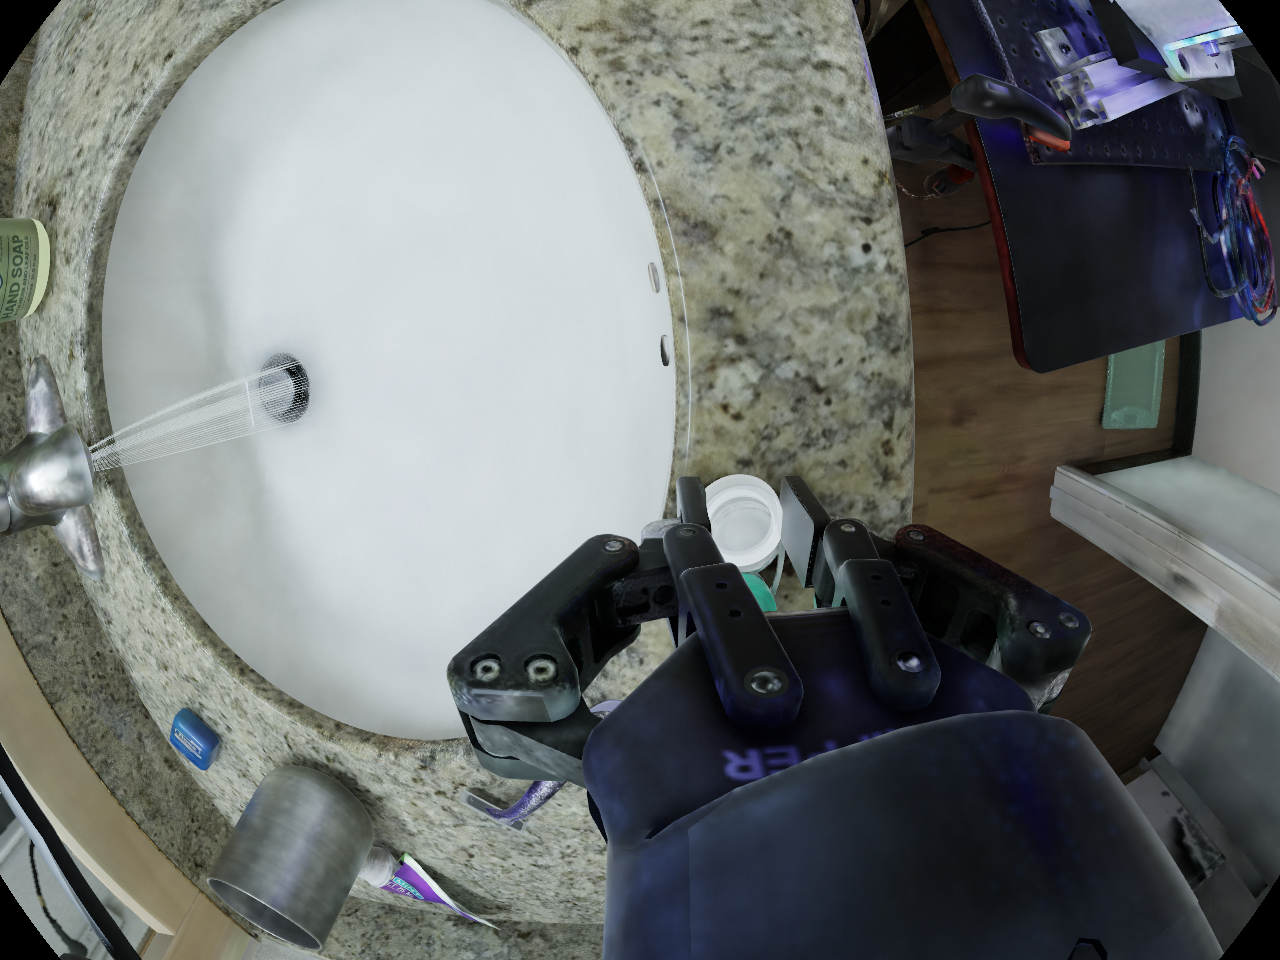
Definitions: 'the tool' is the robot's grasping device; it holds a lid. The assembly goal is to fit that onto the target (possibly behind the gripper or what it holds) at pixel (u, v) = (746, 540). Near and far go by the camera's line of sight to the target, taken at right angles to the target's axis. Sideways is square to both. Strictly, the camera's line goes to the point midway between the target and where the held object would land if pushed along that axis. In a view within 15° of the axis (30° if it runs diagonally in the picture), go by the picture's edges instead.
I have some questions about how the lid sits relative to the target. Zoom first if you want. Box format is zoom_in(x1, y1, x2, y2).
zoom_in(630, 420, 830, 620)
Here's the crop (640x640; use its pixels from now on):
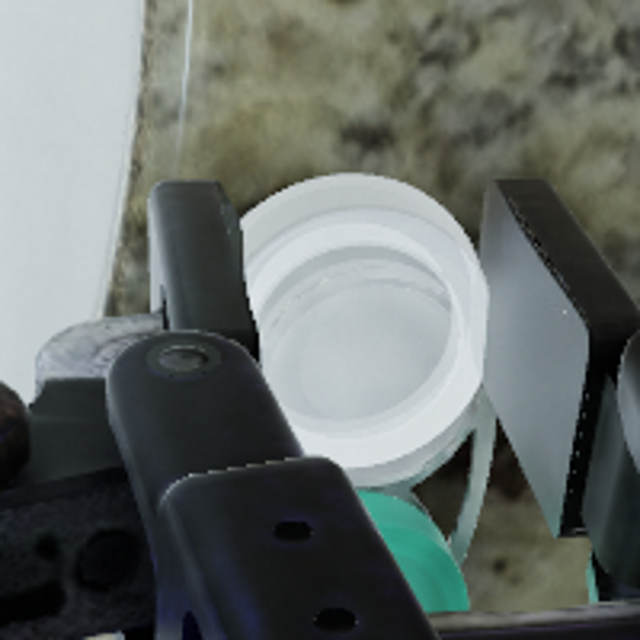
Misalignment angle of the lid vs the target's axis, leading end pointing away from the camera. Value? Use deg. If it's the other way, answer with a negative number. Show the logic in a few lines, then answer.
If it were straight, the lid would be seen about 24° from end-on
It's seen about 25° from end-on
Its back end leans 25 - 24 = 1° farther from the camera, so its leading end points closer to the camera
Final answer: -1
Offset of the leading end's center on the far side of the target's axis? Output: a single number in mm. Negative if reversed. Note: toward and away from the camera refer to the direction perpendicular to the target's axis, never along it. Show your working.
Leading end at x=342, y=311, target at x=371, y=386
Gap along the axis ≈ 6.5 mm
Pushed straight on, it lands at x=332, y=289
Its miss has a component of 103.8 px closer to the camera
Scale that way ≈ 7.87 px/mm
Offset = 103.8 / 7.87 = 13.2 mm
Final answer: -13.2
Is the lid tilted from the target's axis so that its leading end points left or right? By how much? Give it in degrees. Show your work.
Leading end at x=342, y=311
10 mm back along its center line: x=358, y=348
If it were straight, that would be at x=358, y=348
The difference has a component of 0.4 px left
At about 9.62 px/mm, that's 0.4 / 9.62 = 0.0 mm
Its back end leans asin(0.0 / 10) = 0° that way
Final answer: 0 degrees
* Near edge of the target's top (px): x=328, y=288
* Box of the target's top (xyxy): [256, 277, 483, 488]
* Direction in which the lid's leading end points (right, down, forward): [0.00, -0.32, 0.95]
